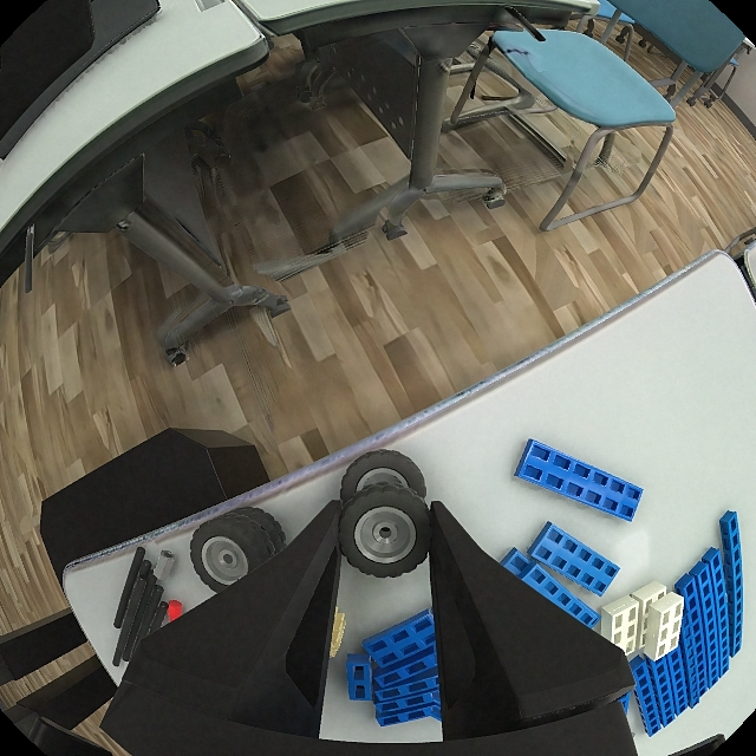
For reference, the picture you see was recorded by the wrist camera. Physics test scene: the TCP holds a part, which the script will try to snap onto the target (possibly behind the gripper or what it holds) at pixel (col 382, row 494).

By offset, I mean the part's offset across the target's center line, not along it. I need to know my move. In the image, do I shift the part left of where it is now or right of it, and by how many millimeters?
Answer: Left of it, 1.2 mm
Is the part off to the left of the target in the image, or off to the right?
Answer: It's off to the right.
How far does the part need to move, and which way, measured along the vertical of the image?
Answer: 9.7 mm toward the top
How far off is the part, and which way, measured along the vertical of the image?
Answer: 9.7 mm toward the bottom
